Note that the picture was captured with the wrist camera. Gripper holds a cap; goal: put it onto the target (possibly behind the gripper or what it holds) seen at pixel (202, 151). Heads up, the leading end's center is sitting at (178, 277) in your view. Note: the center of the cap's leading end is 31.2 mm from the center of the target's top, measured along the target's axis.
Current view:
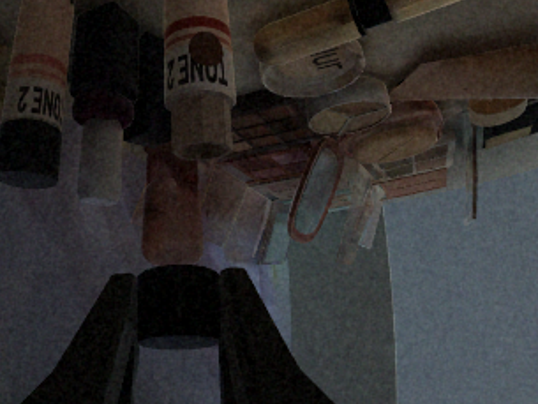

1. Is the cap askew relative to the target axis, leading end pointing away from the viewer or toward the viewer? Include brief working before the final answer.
If it were straight, the cap would be seen about 85° from end-on
It's seen about 72° from end-on
Its back end leans 85 - 72 = 13° toward the viewer, so its leading end points away from the viewer
Answer: away

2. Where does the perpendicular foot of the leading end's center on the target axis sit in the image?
(205, 276)

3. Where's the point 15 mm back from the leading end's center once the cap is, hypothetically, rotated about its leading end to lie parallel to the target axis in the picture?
(178, 340)

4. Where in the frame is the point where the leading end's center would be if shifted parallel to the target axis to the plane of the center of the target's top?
(177, 152)
